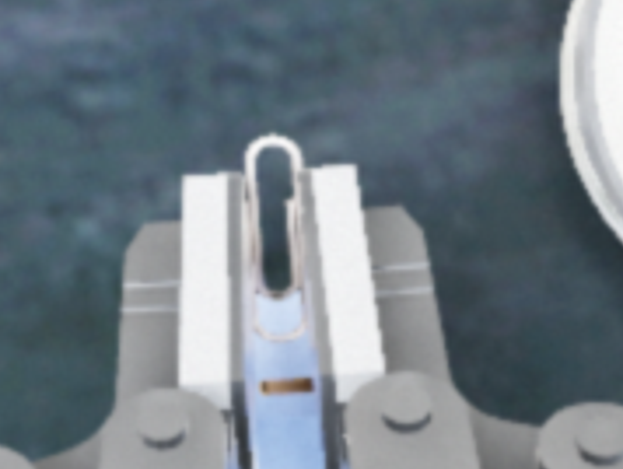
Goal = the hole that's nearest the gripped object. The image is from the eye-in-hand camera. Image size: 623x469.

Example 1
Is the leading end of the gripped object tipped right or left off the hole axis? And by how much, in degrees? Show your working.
Leading end at x=282, y=343
20 mm back along its center line: x=271, y=199
If it were straight, that would be at x=274, y=201
The difference has a component of 3.2 px left
At about 8.37 px/mm, that's 3.2 / 8.37 = 0.4 mm
Its rear end leans asin(0.4 / 20) = 1° that way, so its leading end points right
Final answer: Right, 1°

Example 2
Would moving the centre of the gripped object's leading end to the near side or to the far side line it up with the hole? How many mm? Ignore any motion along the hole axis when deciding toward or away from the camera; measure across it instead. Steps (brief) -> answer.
Leading end at x=282, y=343, hole at x=300, y=385
Gap along the axis ≈ 5.3 mm
Pushed straight in, it lands at x=284, y=378
Its miss has a component of 7.7 px to the far side
Scale that way ≈ 4.32 px/mm
Offset = 7.7 / 4.32 = 1.8 mm
Final answer: Near side, 1.8 mm

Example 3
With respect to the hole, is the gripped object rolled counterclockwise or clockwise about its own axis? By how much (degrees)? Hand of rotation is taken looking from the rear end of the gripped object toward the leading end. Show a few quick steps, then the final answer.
Across its leading end, its midline runs from x=258, y=344 to x=305, y=341
Matched to the hole, that would run from x=258, y=344 to x=305, y=341
So it's rolled about 0°
Final answer: 0°
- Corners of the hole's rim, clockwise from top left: x=260, y=380, x=338, y=376, x=339, y=390, x=261, y=394
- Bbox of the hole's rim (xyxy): [260, 376, 339, 394]
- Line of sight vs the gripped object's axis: 59°
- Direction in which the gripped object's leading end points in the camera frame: [0.06, 0.87, 0.50]
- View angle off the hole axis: 57°
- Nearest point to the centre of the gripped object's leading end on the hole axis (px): x=298, y=349
